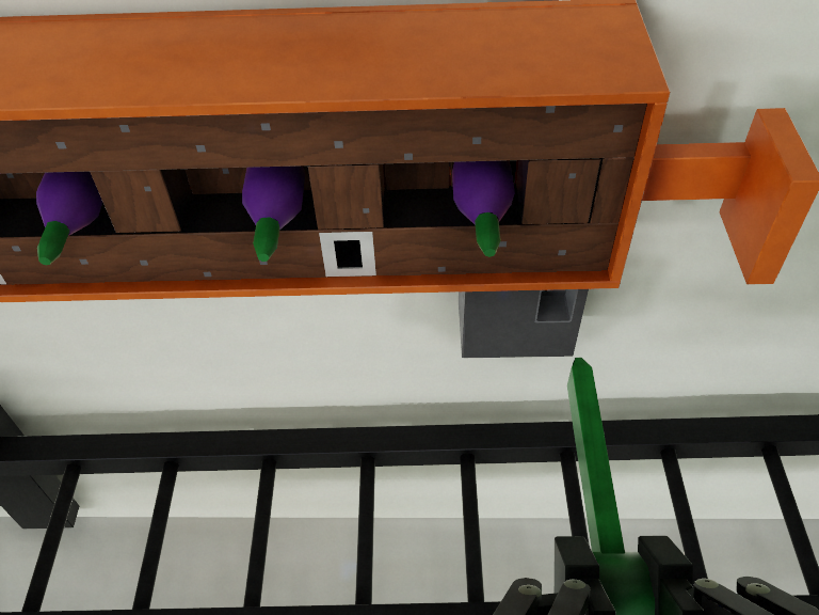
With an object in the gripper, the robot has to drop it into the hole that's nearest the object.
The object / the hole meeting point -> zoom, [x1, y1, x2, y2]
[410, 250, 650, 490]
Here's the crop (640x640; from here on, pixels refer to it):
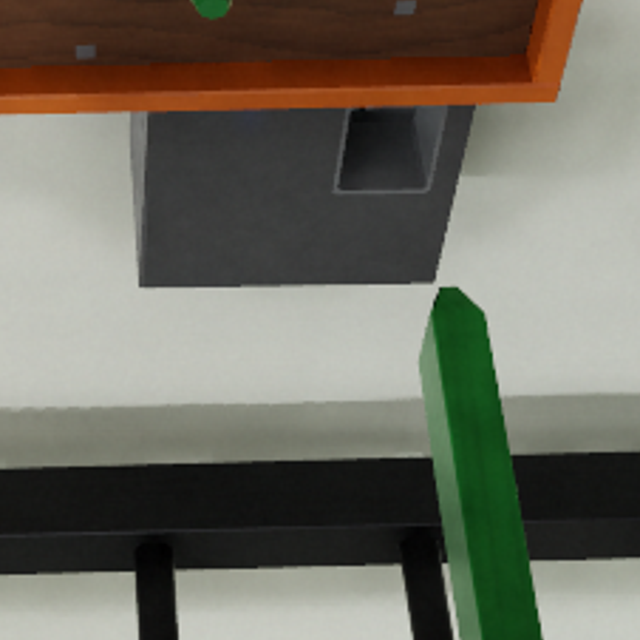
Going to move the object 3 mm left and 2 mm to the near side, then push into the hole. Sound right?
Yes. It's already straight, so go ahead.
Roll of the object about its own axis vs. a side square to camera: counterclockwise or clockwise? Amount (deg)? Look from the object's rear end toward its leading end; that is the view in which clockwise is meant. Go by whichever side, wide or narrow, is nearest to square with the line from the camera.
13.8 degrees clockwise
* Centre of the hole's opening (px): [389, 150]
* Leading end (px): [444, 300]
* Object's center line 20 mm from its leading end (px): [470, 454]
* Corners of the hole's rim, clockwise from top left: [350, 109], [443, 108], [426, 189], [337, 190]
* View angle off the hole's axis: 50.5 degrees
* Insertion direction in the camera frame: [-0.01, -0.76, 0.65]
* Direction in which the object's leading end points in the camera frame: [0.00, -0.77, 0.64]
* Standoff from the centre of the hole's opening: 21 mm
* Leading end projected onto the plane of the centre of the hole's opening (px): [419, 157]
